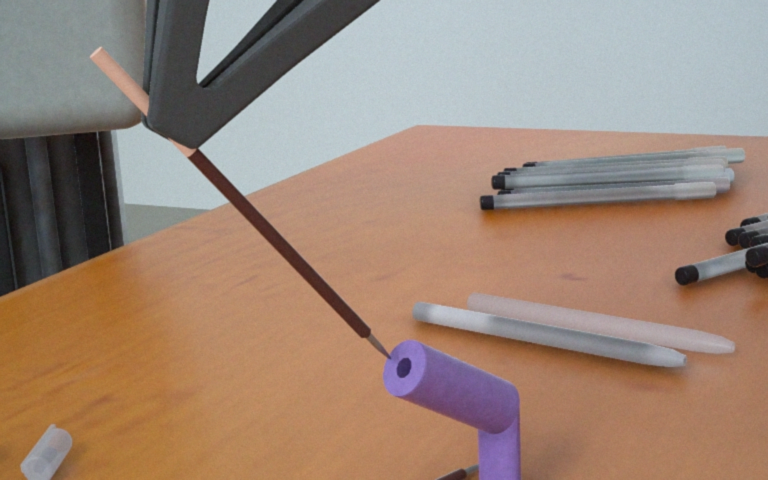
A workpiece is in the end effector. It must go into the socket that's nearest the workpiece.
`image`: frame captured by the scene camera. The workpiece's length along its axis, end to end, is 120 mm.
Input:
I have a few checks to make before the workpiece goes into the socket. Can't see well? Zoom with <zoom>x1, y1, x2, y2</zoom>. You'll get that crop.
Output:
<zoom>320, 290, 430, 400</zoom>
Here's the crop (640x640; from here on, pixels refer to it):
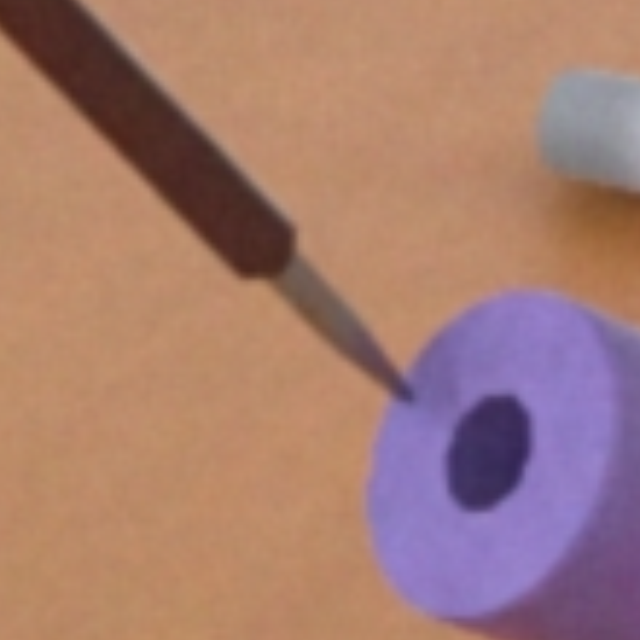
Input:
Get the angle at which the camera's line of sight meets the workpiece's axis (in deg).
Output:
61 degrees
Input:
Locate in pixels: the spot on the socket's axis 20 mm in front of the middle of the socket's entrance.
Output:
(199, 331)
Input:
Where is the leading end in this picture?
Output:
(414, 404)
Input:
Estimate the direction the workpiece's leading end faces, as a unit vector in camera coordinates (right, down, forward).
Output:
[0.61, 0.67, 0.42]
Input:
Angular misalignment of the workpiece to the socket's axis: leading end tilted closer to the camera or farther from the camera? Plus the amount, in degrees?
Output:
Closer, 10 degrees
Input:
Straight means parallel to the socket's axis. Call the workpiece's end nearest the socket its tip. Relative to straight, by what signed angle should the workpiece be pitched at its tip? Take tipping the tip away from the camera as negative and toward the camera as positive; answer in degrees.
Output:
-10°
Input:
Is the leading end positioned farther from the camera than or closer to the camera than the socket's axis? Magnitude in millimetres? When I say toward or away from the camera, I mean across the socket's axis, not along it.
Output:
Farther, 2.0 mm
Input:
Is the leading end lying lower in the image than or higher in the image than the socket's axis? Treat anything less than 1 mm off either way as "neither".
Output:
neither
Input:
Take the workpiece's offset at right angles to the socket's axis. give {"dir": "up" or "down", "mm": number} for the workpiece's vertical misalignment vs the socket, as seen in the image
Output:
{"dir": "up", "mm": 0.8}
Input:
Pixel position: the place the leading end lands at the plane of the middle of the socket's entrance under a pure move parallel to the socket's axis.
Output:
(470, 427)
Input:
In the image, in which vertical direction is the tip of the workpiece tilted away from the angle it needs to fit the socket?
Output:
Down
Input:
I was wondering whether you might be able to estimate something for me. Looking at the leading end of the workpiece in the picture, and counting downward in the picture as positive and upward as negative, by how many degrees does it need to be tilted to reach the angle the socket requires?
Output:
-20°
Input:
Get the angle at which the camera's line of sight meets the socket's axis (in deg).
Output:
48 degrees
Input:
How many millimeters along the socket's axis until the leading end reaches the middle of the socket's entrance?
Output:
4.0 mm
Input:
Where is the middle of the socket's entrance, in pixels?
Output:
(488, 452)
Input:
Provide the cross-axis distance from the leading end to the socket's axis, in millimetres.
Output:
2.1 mm
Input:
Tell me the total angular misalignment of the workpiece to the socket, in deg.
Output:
22 degrees
